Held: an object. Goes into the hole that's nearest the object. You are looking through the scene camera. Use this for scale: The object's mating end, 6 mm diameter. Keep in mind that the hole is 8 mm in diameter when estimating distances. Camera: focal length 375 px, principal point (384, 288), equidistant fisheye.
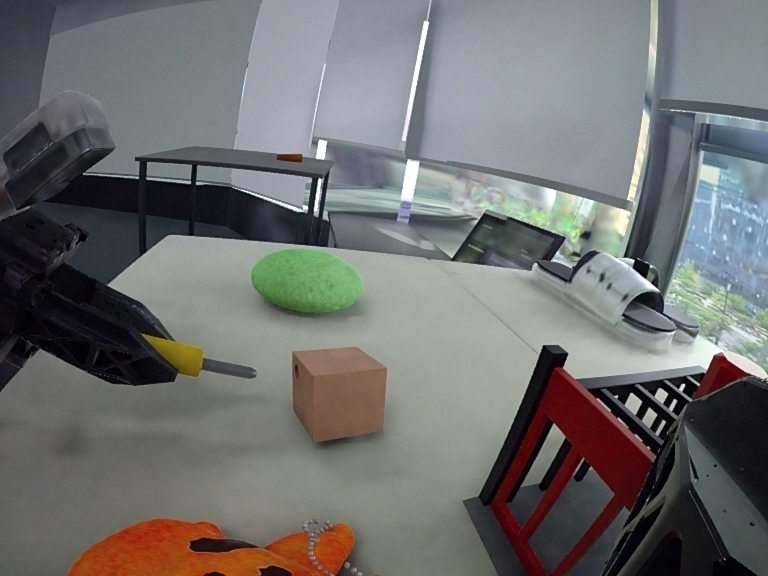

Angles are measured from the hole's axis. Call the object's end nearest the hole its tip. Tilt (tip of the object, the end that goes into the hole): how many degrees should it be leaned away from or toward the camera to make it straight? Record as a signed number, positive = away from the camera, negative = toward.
-5°
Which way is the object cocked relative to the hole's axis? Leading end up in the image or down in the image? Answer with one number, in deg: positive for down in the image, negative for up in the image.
14
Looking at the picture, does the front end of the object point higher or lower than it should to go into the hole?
lower
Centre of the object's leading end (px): (255, 374)
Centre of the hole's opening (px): (296, 371)
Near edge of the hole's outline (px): (298, 371)
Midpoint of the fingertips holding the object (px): (178, 365)
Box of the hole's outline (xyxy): [294, 364, 298, 379]
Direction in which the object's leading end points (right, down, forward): [0.84, 0.24, 0.49]
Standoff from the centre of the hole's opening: 21.2 mm
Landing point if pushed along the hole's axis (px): (296, 371)
